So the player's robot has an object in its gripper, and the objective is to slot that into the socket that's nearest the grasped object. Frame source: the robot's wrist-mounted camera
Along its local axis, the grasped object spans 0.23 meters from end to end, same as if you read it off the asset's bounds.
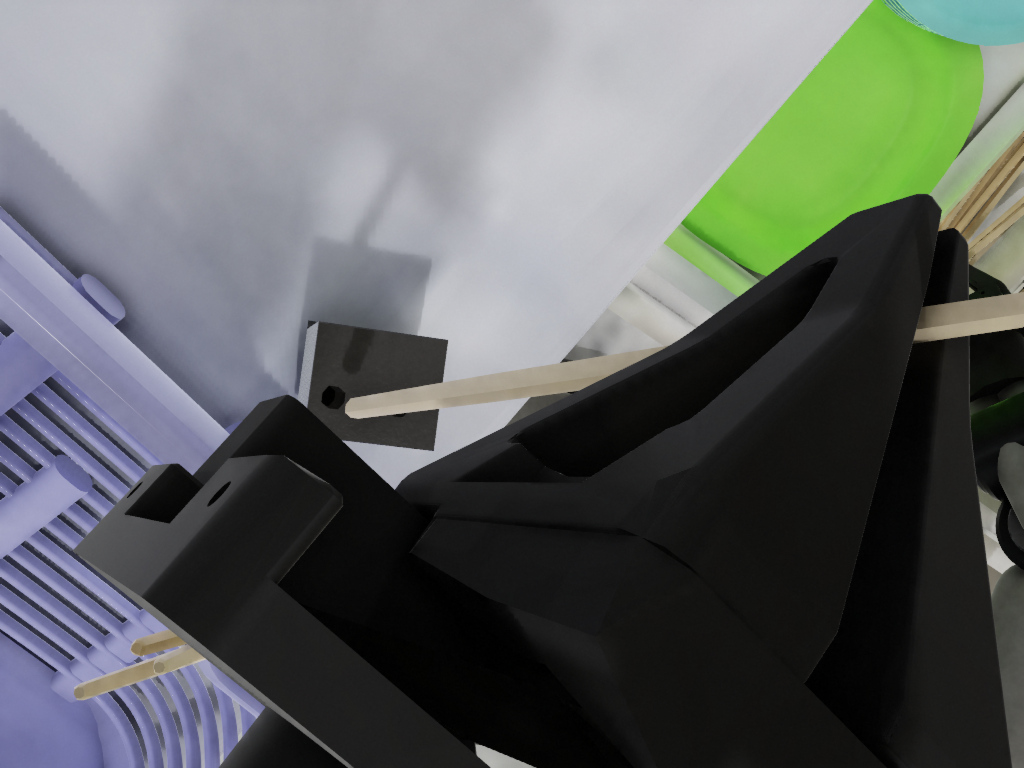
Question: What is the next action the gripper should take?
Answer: Tilt the object's back end 13° left and 5° down in the image, pivoting on its leading end. Move the object 4.1 mm left and 2.9 mm up in the image. Then slide it straight in.
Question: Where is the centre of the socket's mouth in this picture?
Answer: (333, 397)
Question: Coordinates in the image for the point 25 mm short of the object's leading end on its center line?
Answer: (383, 404)
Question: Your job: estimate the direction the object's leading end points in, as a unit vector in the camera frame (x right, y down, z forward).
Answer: [-0.47, 0.07, 0.88]
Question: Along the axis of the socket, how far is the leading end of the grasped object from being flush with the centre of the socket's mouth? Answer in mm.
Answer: Hard to tell from nearly end-on: about 0 to 31 mm. A side view would help.
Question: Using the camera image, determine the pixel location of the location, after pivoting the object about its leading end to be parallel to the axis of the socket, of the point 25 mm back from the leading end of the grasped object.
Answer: (362, 411)
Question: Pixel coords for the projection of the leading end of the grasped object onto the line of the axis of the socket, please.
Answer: (339, 399)
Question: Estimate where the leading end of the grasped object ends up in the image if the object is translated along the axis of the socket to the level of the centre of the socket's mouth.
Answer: (346, 406)
